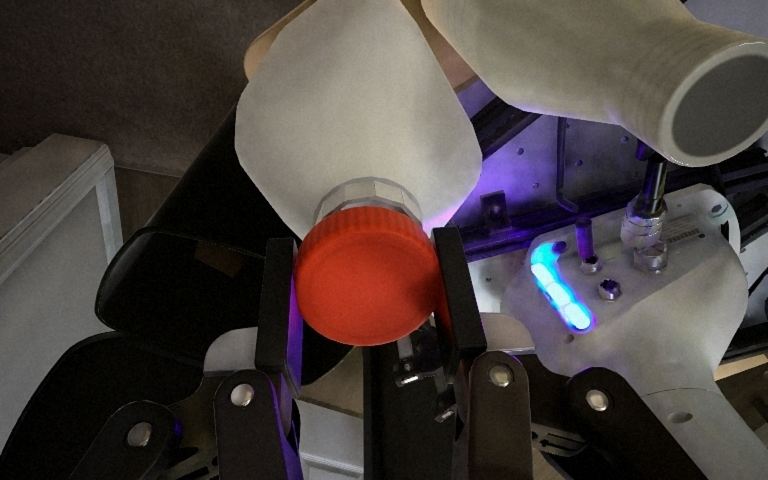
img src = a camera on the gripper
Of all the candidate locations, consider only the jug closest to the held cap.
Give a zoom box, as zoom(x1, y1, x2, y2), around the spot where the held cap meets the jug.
zoom(260, 140, 470, 350)
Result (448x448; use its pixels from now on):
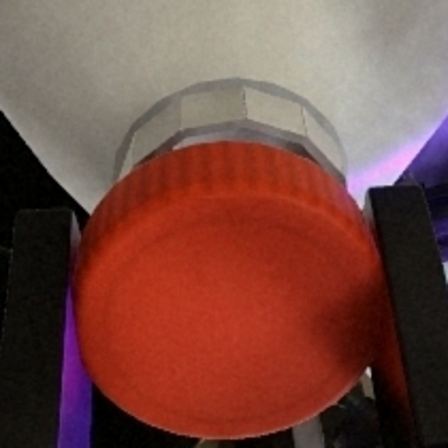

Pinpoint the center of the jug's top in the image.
(235, 222)

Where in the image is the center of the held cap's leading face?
(226, 268)

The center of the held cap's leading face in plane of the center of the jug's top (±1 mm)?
No

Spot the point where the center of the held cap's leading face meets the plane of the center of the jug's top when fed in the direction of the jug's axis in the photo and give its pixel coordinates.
(224, 223)

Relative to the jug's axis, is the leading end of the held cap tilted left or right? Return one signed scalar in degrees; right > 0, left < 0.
-1

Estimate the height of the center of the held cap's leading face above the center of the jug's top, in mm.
10.3 mm

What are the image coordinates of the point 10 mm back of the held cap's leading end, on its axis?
(230, 312)

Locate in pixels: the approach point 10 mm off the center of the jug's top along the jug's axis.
(238, 266)

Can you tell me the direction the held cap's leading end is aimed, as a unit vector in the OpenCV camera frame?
[-0.08, -0.51, 0.86]

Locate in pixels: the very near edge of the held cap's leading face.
(217, 135)

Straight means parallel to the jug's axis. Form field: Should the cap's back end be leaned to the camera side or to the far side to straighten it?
The back end should be leaned 5° to the far side.

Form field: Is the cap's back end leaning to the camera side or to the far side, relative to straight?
The back end leans 5° to the camera side.
